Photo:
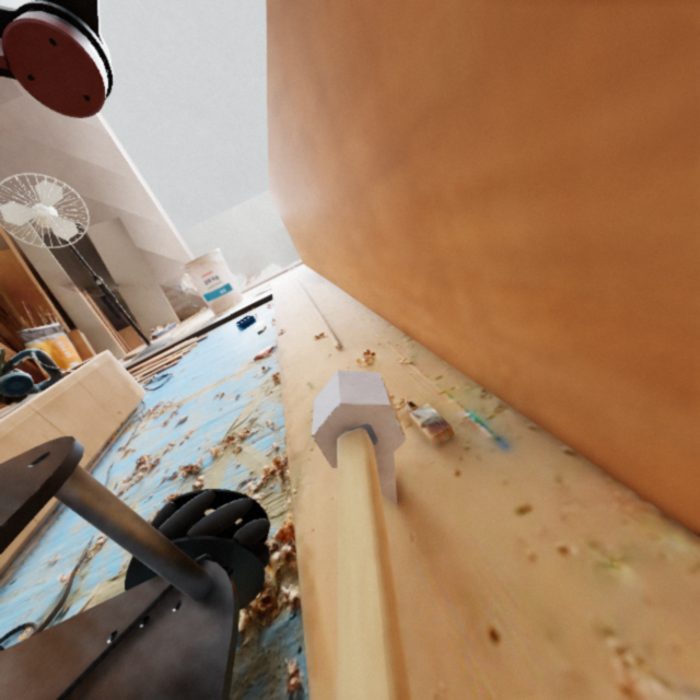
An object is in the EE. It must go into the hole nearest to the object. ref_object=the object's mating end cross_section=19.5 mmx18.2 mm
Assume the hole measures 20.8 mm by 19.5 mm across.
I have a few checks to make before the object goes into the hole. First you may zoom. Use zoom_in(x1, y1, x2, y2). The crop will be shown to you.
zoom_in(240, 380, 420, 560)
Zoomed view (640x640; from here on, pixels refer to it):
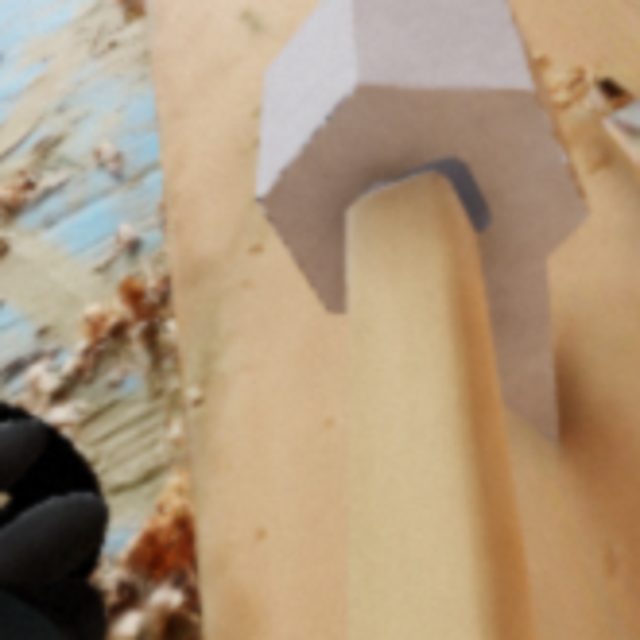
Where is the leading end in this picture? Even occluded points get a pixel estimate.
(411, 215)
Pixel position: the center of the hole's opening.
(427, 209)
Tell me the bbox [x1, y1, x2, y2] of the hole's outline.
[353, 151, 498, 264]
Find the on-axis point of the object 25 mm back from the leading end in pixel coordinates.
(419, 317)
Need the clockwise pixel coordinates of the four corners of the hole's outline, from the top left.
(353, 192), (459, 151), (498, 226), (396, 264)
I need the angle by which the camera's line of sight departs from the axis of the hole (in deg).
42
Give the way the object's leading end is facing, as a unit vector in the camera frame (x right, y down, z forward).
[-0.03, -0.36, 0.93]
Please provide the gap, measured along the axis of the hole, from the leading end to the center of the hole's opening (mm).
4
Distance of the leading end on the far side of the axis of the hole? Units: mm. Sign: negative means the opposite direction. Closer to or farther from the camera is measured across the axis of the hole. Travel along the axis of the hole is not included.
-3
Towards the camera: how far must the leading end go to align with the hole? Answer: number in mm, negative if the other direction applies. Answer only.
-3
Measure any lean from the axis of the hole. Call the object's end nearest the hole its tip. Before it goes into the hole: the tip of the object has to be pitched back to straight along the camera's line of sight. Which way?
Toward the lens
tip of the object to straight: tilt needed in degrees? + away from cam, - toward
-5°
